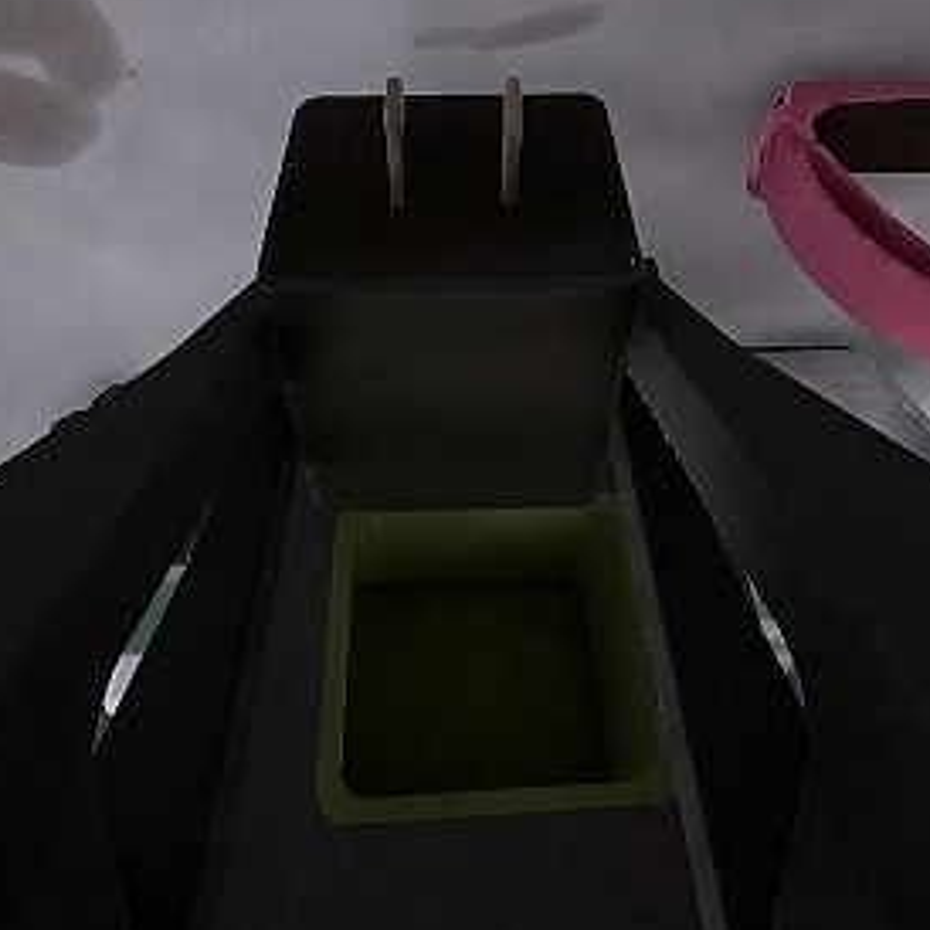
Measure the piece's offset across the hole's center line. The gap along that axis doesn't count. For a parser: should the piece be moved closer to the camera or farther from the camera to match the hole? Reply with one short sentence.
It should be moved closer to the camera.

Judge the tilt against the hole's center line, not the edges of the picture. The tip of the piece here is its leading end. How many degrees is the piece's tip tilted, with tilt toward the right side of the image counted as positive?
6°

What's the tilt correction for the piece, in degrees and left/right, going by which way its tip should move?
6° left

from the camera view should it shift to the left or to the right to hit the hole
to the right

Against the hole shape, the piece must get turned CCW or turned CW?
CCW

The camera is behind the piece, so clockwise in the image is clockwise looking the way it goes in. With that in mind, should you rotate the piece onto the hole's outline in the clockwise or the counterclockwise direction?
Rotate it in the counterclockwise direction.
